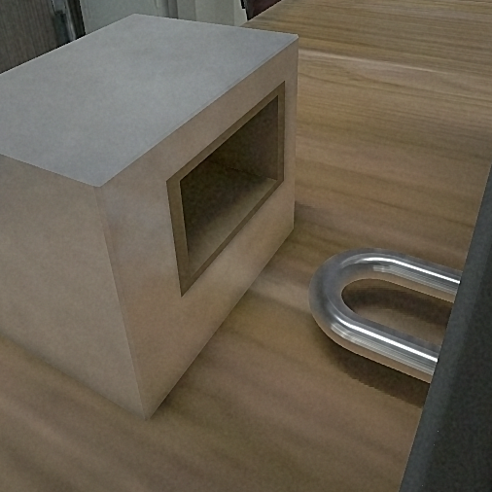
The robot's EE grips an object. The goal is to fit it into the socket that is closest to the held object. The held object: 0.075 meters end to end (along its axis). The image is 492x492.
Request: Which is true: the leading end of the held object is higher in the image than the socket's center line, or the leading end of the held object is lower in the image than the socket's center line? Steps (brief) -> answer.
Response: Leading end at (313, 276), socket at (237, 180)
Gap along the axis ≈ 18.9 mm
Pushed straight in, it lands at (248, 252)
Its miss has a component of 64.8 px down in the image
Scale that way ≈ 3.9 px/mm
Offset = 64.8 / 3.9 = 16.6 mm
Answer: lower
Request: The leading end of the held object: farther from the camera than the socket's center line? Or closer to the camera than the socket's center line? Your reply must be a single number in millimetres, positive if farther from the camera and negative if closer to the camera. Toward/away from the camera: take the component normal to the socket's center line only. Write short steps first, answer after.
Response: Leading end at (313, 276), socket at (237, 180)
Gap along the axis ≈ 18.9 mm
Pushed straight in, it lands at (248, 252)
Its miss has a component of 32.6 px farther from the camera
Scale that way ≈ 1.57 px/mm
Offset = 32.6 / 1.57 = 20.8 mm
Answer: 20.8
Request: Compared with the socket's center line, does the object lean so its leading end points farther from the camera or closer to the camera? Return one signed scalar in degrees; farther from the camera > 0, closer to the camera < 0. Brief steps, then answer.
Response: If it were straight, the object would be seen about 75° from end-on
It's seen about 75° from end-on
Its rear end leans 75 - 75 = 0°
Answer: 0
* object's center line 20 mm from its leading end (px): (392, 303)
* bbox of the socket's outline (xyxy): [179, 94, 278, 278]
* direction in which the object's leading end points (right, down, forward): [-0.84, -0.24, 0.48]
